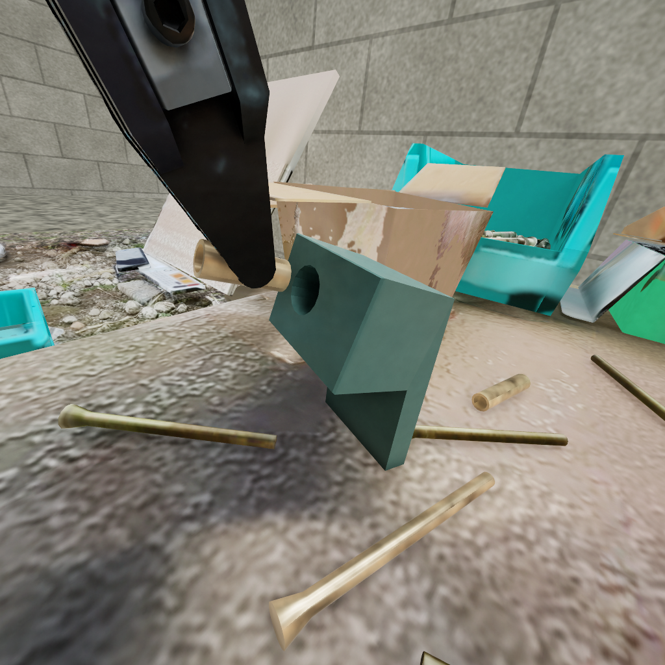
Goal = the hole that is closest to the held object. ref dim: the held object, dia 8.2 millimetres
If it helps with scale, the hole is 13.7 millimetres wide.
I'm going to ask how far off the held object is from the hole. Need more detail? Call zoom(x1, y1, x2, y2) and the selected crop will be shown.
zoom(110, 130, 340, 360)
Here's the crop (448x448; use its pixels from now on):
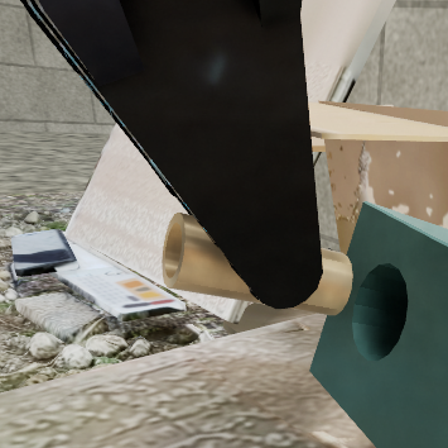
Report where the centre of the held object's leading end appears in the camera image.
x=335, y=284
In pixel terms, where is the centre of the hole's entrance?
x=378, y=312
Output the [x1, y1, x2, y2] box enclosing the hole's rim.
[352, 263, 408, 361]
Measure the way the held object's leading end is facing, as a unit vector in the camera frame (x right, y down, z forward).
[0.77, 0.06, 0.64]
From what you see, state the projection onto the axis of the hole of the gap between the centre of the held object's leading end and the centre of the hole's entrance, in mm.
7.5 mm
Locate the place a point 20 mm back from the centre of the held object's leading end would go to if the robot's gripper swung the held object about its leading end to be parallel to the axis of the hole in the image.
x=179, y=248
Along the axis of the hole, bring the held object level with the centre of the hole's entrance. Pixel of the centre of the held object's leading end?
x=382, y=295
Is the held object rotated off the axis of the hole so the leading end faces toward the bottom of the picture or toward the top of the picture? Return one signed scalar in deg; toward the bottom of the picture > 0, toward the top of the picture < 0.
-1
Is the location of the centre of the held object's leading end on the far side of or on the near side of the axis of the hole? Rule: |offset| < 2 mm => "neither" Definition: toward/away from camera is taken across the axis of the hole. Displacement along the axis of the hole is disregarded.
neither
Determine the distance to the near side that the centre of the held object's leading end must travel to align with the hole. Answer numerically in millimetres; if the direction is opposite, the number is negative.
-0.2
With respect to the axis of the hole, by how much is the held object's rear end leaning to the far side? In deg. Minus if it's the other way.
-1
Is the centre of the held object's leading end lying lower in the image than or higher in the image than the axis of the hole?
higher
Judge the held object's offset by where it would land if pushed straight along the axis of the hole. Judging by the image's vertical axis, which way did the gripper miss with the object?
Up
